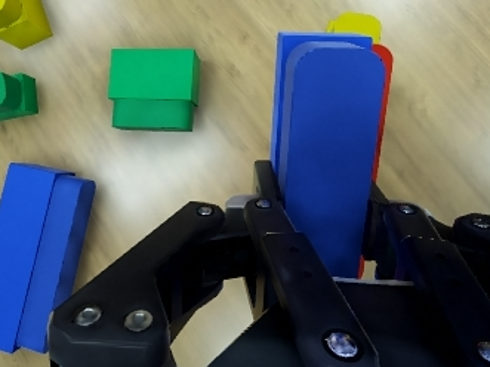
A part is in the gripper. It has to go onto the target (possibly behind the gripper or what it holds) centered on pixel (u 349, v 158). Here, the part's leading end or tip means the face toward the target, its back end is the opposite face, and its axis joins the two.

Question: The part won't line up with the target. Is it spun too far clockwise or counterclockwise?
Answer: It's spun 8° too far counterclockwise.
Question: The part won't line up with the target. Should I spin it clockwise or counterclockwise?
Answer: Spin it 8° clockwise.
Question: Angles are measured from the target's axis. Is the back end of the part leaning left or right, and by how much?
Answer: Right, 3°
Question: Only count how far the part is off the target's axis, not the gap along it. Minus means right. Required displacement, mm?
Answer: -25 mm
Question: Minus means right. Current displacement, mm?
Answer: 25 mm
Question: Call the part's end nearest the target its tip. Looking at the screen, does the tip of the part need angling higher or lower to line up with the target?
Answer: Lower
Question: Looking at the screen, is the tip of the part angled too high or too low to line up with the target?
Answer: Too high
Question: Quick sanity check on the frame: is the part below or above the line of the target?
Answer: Below
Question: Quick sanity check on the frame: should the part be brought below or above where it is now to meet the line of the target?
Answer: Above
